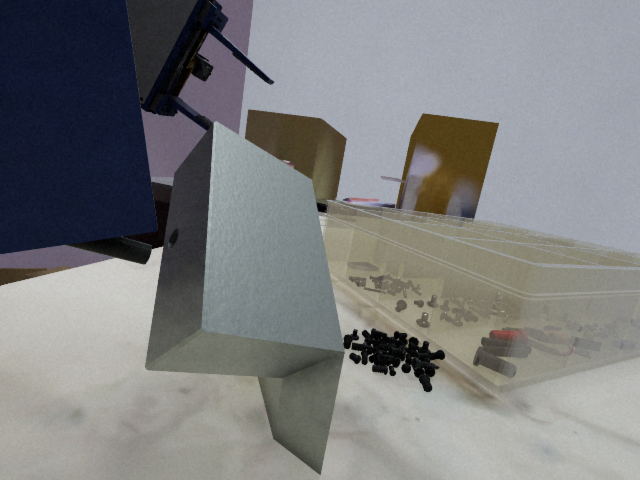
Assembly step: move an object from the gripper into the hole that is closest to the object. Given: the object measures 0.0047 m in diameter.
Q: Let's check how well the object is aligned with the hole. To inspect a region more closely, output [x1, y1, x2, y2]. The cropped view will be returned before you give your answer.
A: [90, 220, 210, 340]
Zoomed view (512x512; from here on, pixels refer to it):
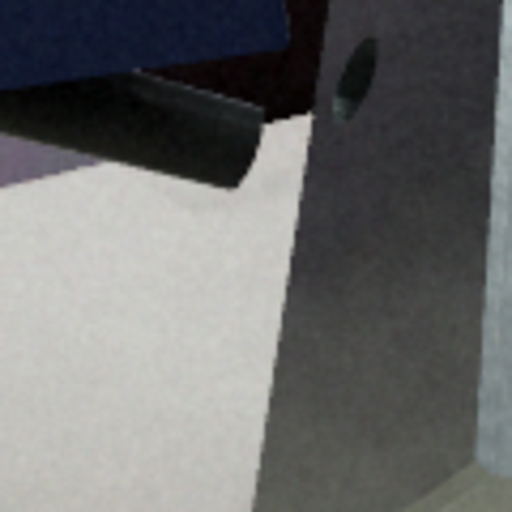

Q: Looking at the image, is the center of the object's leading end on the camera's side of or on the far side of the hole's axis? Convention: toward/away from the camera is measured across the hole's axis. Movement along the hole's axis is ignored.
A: Camera's side

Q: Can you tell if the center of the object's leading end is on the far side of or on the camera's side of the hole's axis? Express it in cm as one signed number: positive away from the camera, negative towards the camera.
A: -0.5

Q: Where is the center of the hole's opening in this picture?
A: (355, 80)

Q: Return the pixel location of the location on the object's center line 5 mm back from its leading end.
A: (145, 122)

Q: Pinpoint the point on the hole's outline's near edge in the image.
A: (370, 84)

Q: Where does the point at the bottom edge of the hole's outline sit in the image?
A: (338, 125)

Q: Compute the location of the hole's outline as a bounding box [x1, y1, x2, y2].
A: [332, 35, 378, 126]

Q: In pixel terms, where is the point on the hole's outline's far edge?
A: (340, 77)

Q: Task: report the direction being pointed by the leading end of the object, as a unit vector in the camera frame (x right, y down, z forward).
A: [0.70, 0.31, 0.65]

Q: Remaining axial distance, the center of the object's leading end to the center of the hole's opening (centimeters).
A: 0.6 cm

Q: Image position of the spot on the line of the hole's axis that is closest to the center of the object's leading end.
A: (257, 48)

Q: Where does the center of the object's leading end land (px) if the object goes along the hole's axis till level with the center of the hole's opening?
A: (349, 177)
